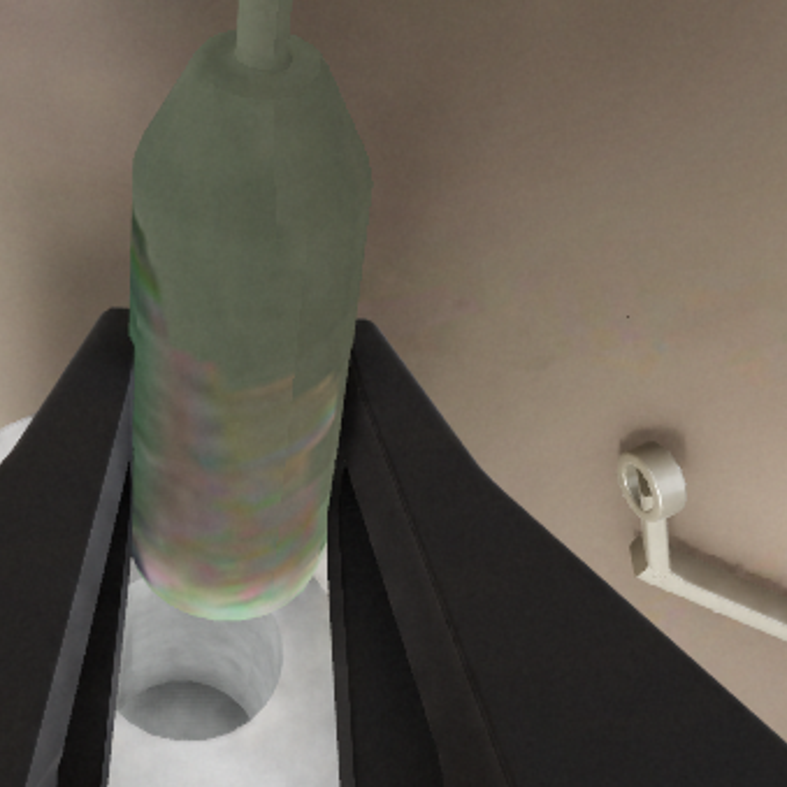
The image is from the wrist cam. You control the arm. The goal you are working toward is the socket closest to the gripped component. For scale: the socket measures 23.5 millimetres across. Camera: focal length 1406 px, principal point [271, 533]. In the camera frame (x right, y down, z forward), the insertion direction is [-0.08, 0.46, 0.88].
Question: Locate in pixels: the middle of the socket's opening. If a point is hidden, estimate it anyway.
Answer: [188, 651]

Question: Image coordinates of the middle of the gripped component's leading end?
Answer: [225, 549]

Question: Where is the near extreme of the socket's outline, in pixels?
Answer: [180, 741]

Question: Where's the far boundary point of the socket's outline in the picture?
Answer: [196, 566]

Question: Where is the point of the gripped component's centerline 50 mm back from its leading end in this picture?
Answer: [253, 163]

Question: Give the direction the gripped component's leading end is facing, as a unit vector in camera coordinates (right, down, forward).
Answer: [-0.07, 0.65, 0.76]

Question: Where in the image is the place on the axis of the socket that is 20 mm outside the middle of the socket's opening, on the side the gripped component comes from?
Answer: [193, 581]

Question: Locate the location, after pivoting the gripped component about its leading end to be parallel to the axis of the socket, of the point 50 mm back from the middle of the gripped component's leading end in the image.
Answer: [255, 259]

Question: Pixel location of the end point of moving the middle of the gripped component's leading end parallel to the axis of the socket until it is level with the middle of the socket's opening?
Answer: [215, 641]

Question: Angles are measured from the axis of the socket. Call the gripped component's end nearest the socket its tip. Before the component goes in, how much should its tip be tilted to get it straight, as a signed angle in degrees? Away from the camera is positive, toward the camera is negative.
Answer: +13°

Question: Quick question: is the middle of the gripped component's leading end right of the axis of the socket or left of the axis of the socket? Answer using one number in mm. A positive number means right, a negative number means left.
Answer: +3.2

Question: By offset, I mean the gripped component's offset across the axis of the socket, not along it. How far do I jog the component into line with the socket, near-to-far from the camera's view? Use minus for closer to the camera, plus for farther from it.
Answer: -1.6 mm

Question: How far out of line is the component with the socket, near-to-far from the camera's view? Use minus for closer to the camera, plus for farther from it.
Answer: +1.6 mm
